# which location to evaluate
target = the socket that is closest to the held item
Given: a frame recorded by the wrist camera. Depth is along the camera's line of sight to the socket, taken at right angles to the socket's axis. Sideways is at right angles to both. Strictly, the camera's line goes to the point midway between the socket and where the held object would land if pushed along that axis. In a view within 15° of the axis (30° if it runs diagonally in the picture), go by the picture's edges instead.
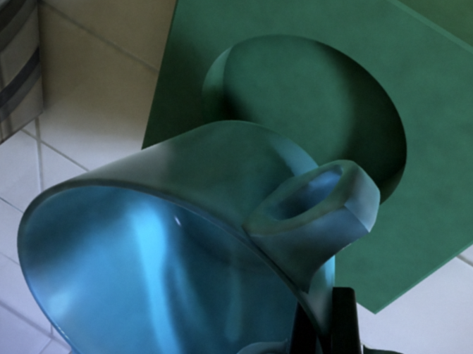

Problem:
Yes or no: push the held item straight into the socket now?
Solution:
No. Swing the held item's tail end 9° further from the camera, pivoting on its leading end. Shift the held item 26 mm nearer to the camera. Then push it straight in.
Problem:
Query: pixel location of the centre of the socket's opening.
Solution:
(295, 137)
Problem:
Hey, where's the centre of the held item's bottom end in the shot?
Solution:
(249, 197)
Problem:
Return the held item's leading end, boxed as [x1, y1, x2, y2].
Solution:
[172, 118, 336, 264]
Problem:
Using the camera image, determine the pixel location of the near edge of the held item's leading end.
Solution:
(291, 136)
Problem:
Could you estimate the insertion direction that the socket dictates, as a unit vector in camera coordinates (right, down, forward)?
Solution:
[0.45, -0.64, 0.63]
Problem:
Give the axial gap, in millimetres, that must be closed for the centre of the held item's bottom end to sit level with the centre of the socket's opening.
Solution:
14 mm
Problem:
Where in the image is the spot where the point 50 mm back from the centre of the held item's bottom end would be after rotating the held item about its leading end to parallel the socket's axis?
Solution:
(178, 298)
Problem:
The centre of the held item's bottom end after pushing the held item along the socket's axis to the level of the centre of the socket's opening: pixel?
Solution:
(265, 175)
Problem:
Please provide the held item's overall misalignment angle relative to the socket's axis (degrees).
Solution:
9°
